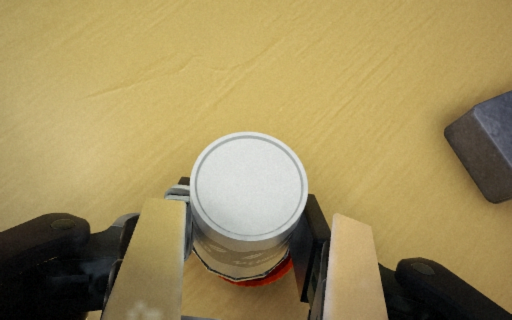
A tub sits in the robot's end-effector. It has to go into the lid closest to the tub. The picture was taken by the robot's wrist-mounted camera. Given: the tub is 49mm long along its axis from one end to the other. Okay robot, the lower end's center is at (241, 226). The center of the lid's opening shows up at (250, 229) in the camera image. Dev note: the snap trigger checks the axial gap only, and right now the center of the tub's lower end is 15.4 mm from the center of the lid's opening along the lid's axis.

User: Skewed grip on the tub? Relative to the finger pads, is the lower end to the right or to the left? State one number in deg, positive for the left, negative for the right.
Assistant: -1

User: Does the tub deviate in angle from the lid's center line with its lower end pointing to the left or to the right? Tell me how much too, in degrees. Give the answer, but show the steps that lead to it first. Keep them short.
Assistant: Lower end at (241, 226)
30 mm back along its center line: (245, 203)
If it were straight, that would be at (243, 212)
The difference has a component of 2.7 px to the right
At about 2.83 px/mm, that's 2.7 / 2.83 = 1.0 mm
Its upper end leans asin(1.0 / 30) = 2° that way, so its lower end points to the left
So: 2° left

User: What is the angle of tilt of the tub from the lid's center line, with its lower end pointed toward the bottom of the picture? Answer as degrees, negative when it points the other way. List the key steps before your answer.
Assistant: Lower end at (241, 226)
30 mm back along its center line: (245, 203)
If it were straight, that would be at (243, 212)
The difference has a component of 9.8 px toward the top of the picture
At about 2.8 px/mm, that's 9.8 / 2.8 = 3.5 mm
Its upper end leans asin(3.5 / 30) = 7° that way, so its lower end points toward the bottom of the picture
So: 7
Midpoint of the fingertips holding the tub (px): (244, 208)
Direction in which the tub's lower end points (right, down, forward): [-0.09, 0.45, 0.89]
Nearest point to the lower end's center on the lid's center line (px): (252, 223)
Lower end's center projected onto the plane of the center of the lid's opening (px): (240, 232)
